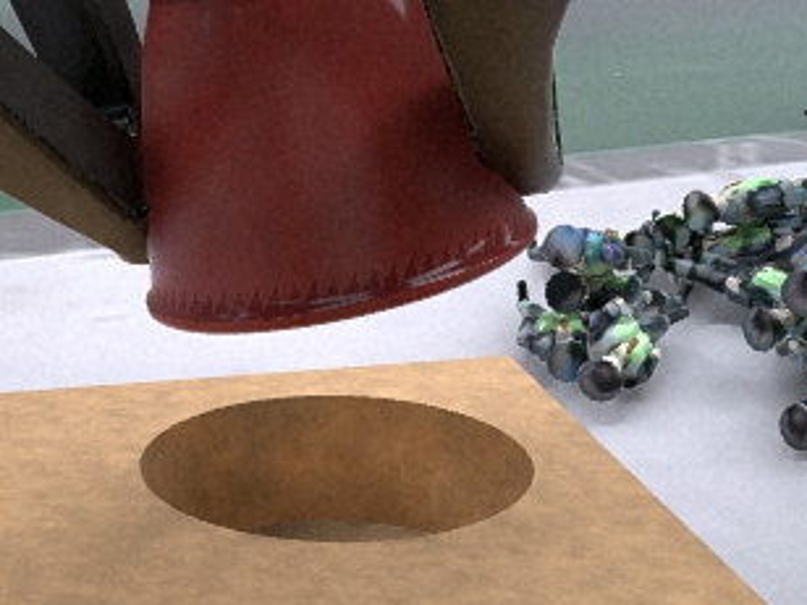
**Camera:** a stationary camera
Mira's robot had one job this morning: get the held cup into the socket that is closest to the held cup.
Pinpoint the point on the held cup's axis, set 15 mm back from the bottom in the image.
[310, 116]
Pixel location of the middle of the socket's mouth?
[336, 462]
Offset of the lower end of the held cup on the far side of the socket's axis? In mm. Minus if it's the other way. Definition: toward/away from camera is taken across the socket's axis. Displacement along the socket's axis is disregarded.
-0.3
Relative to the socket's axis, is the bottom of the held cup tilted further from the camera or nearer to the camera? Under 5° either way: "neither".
neither
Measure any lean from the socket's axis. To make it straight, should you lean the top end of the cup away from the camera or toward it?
toward
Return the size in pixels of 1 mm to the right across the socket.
9.8
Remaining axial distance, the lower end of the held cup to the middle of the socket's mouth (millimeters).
20.4 mm
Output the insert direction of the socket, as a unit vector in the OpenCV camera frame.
[-0.01, 0.90, 0.45]
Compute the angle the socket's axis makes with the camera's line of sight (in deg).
68.3°
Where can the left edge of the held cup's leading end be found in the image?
[149, 308]
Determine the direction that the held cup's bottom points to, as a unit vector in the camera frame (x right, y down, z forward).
[0.21, 0.89, 0.39]
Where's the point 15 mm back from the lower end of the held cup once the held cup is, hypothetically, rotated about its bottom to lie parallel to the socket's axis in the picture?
[345, 114]
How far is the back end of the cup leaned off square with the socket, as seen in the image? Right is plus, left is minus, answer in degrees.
-12.7°
